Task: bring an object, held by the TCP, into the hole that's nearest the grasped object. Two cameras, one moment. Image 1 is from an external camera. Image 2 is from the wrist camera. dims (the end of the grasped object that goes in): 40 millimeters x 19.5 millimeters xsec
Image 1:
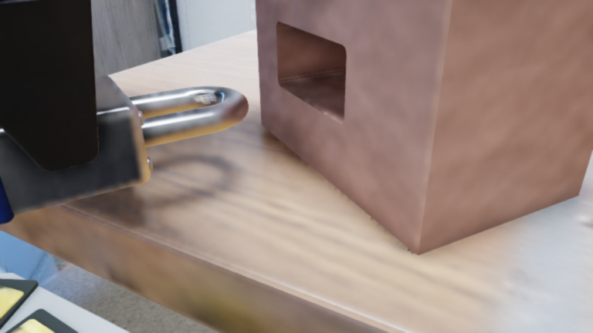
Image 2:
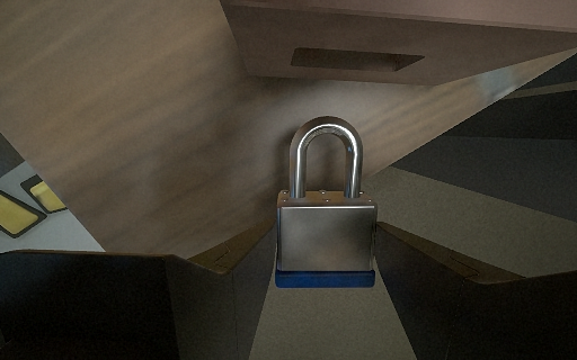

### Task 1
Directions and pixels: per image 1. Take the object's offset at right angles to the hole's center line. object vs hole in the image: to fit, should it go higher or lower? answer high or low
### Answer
high

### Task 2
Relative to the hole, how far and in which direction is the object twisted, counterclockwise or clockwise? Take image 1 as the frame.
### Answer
It's twisted 4° counterclockwise.

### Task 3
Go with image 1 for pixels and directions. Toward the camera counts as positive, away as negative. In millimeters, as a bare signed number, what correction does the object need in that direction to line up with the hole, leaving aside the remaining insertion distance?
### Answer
7.6

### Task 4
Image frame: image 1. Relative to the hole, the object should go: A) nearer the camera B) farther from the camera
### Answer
A

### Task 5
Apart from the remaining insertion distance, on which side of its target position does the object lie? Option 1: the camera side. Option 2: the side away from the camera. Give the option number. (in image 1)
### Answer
2

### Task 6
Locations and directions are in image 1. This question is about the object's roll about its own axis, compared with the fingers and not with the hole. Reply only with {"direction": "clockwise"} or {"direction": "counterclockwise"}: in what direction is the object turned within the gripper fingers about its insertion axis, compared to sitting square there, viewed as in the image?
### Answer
{"direction": "clockwise"}

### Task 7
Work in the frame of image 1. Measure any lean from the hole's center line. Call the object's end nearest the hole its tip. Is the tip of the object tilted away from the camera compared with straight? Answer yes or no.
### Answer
yes

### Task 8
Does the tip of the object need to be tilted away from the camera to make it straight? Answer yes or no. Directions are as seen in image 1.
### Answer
no

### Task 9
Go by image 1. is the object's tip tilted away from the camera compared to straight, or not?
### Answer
yes
